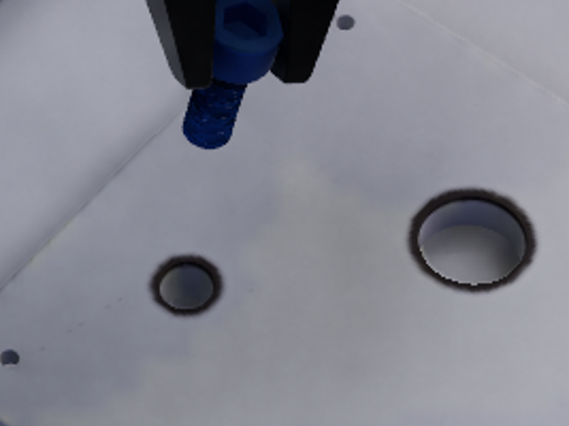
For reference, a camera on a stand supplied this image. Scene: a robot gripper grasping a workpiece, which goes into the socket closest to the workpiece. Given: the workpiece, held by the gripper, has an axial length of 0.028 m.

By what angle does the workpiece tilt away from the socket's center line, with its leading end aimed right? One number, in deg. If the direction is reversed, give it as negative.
-11

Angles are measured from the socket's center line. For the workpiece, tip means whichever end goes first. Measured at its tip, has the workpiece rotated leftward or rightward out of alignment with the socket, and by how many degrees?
Leftward, 11°

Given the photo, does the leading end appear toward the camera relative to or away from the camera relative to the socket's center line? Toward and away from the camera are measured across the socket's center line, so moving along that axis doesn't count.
toward

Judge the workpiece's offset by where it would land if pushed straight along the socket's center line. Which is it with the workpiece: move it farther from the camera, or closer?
Move it farther from the camera, 1.1 mm.

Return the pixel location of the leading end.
(206, 131)

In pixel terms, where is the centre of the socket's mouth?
(186, 285)

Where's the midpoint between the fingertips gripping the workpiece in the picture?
(246, 79)

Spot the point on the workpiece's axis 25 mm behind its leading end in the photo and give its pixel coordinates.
(240, 33)

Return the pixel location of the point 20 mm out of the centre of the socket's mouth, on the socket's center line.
(188, 214)

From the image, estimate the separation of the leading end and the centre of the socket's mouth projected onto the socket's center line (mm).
43.9 mm

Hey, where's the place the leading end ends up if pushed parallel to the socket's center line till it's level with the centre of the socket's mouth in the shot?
(201, 291)

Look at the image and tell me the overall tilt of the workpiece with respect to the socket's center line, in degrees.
11°
